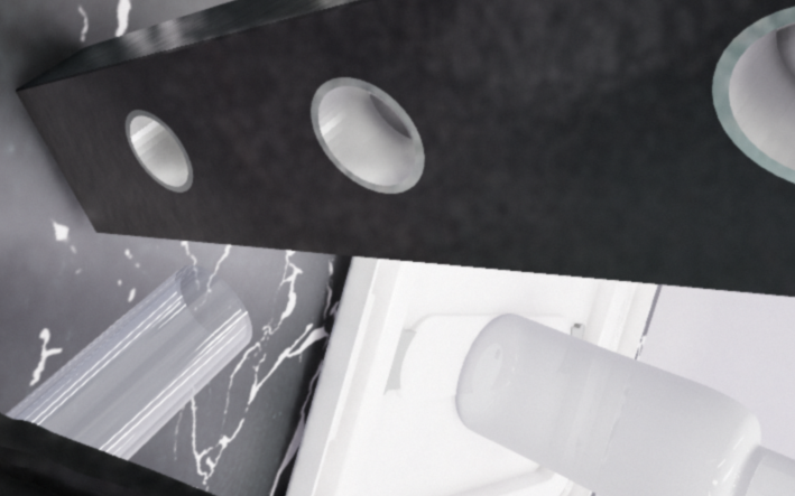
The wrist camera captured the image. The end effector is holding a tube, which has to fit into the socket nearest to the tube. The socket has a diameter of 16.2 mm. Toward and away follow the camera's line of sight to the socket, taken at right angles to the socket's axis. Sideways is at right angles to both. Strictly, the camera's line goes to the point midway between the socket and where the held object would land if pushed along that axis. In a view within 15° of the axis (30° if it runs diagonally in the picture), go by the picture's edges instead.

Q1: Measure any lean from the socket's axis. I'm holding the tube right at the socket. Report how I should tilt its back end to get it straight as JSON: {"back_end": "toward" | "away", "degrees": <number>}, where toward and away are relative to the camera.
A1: {"back_end": "away", "degrees": 6}
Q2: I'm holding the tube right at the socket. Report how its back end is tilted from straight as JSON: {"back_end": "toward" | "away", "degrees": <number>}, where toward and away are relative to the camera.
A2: {"back_end": "toward", "degrees": 6}
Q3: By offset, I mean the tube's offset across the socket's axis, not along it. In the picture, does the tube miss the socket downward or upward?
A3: It misses downward in the picture.
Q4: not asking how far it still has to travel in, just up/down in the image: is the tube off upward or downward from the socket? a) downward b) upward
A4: a
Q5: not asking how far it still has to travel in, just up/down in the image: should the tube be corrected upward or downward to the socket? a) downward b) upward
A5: b
